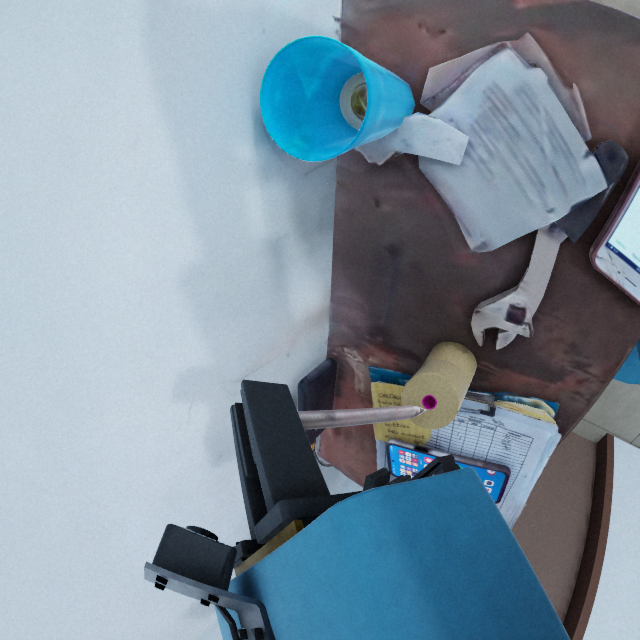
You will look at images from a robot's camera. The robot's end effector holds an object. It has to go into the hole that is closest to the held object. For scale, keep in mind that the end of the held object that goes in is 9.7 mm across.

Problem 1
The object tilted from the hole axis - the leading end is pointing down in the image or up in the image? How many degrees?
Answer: down, 14°
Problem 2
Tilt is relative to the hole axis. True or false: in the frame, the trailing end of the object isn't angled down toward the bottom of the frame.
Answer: True
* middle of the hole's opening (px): (429, 402)
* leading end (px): (425, 410)
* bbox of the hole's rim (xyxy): [423, 396, 435, 408]
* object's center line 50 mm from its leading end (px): (382, 414)
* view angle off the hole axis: 27°
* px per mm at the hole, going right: 1.2
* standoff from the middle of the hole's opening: 16.7 mm
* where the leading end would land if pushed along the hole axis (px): (431, 401)
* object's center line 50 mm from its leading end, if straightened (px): (403, 440)
